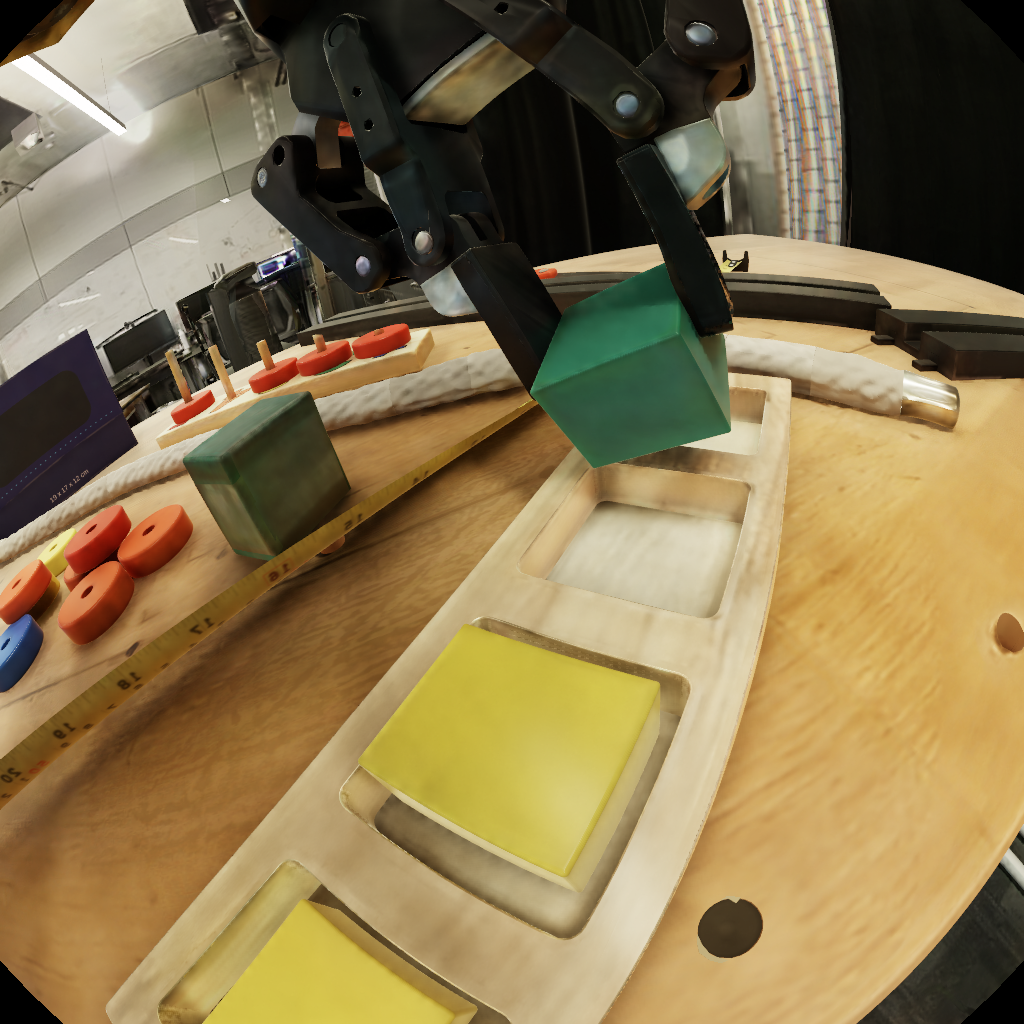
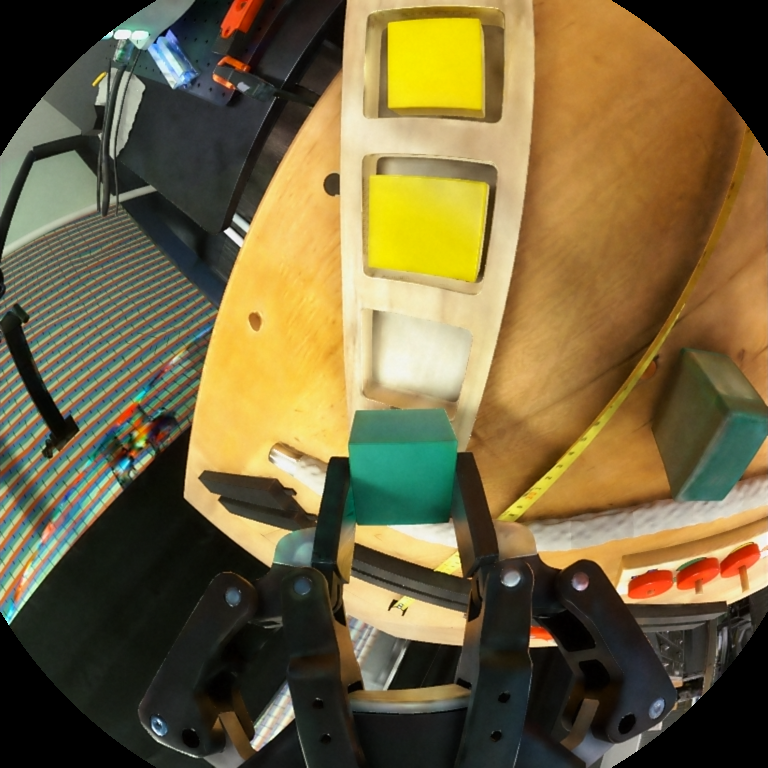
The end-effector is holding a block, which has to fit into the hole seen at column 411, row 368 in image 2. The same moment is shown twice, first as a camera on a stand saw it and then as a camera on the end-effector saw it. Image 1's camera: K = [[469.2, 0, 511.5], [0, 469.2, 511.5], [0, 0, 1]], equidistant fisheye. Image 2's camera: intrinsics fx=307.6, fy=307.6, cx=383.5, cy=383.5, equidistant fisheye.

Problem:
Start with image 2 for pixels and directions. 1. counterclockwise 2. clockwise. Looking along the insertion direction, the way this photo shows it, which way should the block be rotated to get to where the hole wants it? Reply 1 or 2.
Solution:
2

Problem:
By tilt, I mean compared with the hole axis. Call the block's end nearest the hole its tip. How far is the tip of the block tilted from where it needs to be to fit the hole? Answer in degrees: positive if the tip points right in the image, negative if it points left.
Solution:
-14°

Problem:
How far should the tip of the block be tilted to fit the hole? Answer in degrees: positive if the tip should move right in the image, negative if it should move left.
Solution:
+14°

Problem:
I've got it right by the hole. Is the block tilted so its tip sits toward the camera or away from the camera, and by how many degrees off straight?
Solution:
Tip away from the camera, 23°

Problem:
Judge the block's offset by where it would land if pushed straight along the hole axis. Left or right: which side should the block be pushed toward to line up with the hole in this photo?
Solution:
left

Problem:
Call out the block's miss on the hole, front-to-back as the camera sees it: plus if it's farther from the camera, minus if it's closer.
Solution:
+25.6 mm

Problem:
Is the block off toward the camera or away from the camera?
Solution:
away from the camera

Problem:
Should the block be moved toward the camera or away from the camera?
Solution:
toward the camera
